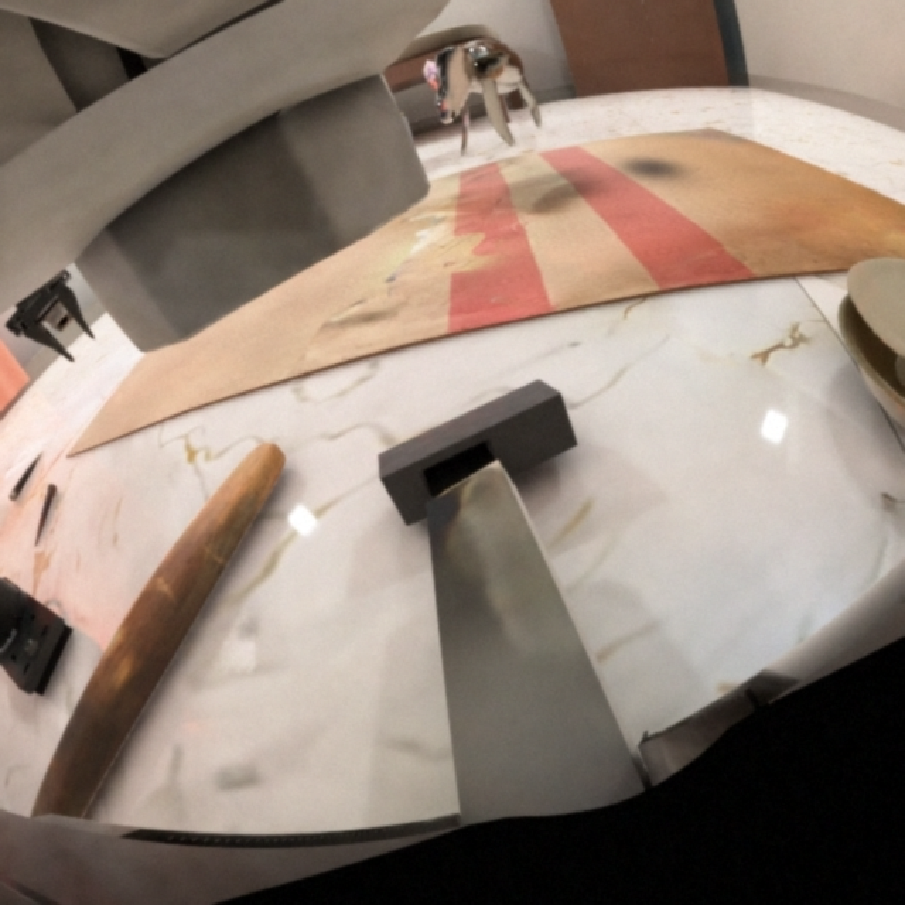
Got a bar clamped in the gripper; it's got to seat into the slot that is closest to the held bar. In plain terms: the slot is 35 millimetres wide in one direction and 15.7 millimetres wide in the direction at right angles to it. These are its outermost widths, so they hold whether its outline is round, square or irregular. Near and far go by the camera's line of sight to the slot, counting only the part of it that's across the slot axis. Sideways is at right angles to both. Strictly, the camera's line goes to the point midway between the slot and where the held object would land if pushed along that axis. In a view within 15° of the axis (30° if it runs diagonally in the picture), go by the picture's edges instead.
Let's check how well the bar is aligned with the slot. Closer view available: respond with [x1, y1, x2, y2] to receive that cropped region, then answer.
[290, 410, 700, 820]
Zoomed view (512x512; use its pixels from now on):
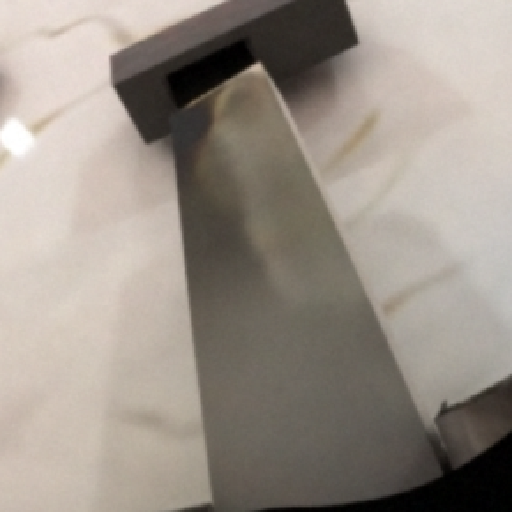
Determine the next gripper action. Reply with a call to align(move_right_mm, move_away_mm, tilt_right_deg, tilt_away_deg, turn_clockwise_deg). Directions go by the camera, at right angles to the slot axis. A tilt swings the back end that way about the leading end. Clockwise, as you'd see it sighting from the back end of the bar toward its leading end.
align(0.5, -0.1, 4, 1, 9)
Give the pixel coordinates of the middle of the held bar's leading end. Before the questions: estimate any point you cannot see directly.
(225, 105)
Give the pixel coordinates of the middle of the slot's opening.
(212, 74)
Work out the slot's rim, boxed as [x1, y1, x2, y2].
[160, 35, 264, 112]
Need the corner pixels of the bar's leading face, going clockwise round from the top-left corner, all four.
(169, 115), (259, 60), (281, 94), (193, 146)
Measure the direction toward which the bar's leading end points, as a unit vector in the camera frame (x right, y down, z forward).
[-0.10, -0.38, 0.92]
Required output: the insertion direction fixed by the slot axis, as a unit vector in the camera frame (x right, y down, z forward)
[-0.17, -0.36, 0.92]
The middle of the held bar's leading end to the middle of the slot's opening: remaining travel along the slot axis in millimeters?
23.9 mm
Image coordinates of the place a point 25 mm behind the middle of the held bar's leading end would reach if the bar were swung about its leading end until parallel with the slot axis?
(243, 143)
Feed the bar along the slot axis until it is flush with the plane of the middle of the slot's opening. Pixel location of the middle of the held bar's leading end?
(211, 75)
